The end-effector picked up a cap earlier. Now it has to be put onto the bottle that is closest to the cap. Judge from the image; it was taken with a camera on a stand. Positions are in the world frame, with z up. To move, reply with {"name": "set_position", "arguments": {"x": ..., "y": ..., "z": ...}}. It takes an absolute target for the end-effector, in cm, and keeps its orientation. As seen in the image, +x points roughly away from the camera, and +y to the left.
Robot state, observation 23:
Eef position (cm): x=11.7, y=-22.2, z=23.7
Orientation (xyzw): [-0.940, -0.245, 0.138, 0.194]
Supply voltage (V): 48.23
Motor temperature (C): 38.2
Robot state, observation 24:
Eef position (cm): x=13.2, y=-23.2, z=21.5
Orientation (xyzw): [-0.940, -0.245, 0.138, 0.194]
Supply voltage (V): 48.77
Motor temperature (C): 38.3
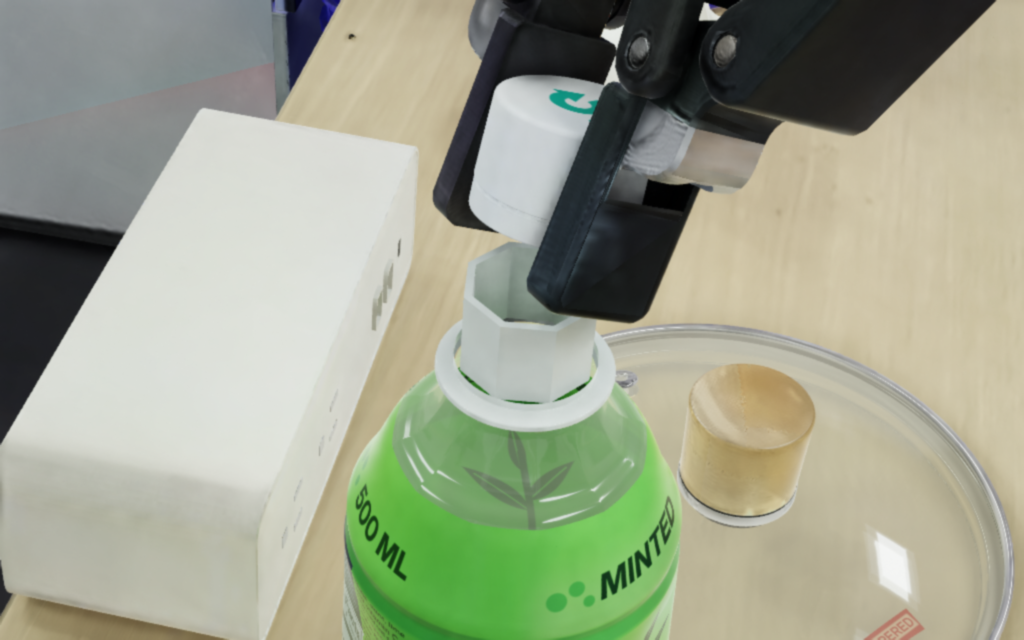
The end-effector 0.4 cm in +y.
{"name": "set_position", "arguments": {"x": 13.2, "y": -22.8, "z": 21.5}}

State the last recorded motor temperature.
38.3 C

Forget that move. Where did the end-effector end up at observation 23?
x=11.7, y=-22.2, z=23.7

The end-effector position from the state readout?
x=13.2, y=-23.2, z=21.5
